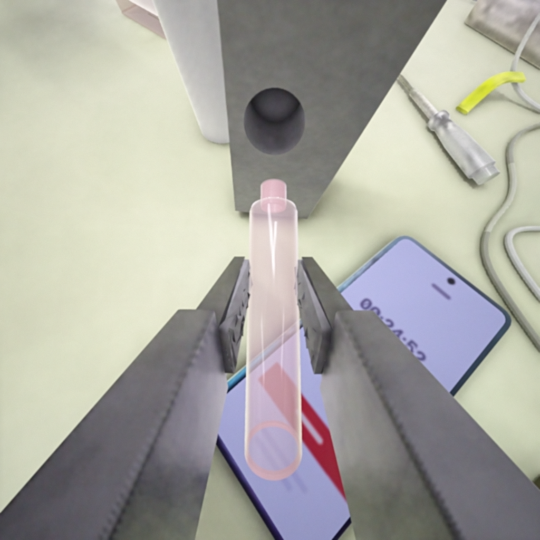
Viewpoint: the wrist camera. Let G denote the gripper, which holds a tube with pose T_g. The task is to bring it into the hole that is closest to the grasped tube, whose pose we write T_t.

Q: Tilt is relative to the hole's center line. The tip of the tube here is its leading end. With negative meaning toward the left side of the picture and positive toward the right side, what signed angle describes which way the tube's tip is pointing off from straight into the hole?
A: -2°
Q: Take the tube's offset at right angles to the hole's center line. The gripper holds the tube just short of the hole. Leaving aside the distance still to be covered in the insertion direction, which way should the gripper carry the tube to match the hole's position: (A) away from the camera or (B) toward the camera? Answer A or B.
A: B
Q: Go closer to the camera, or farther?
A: Closer.
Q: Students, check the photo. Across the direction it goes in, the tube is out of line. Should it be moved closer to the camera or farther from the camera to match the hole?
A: Closer
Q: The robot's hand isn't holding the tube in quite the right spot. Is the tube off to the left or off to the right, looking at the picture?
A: It's off to the right.
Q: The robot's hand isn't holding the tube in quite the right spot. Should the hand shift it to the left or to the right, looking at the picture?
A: It should shift it to the left.
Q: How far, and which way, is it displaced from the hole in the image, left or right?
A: 1 mm right
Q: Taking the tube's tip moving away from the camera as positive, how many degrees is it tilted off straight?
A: -12°
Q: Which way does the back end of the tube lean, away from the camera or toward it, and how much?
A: Away from the camera, 12 degrees.
